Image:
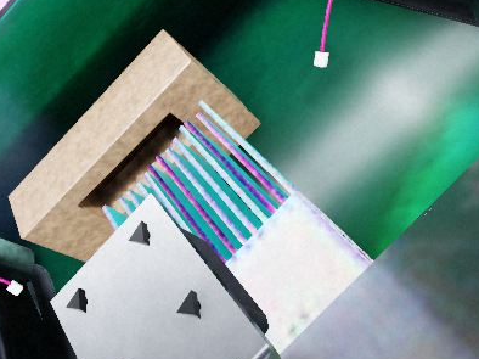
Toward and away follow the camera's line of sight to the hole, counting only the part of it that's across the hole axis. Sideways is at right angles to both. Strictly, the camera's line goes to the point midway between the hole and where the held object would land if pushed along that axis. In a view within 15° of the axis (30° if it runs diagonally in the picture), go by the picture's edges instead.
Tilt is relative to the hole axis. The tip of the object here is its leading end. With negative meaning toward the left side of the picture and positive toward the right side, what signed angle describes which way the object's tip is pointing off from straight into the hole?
-4°

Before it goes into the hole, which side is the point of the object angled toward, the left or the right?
It's angled toward the left.

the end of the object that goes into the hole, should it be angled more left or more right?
right

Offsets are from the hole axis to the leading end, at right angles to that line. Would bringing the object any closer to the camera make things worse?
Yes

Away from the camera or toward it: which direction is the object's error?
Toward the camera.

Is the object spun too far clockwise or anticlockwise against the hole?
clockwise

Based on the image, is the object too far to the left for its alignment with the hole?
No

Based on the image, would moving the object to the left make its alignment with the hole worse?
No

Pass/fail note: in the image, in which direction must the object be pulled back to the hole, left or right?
Left
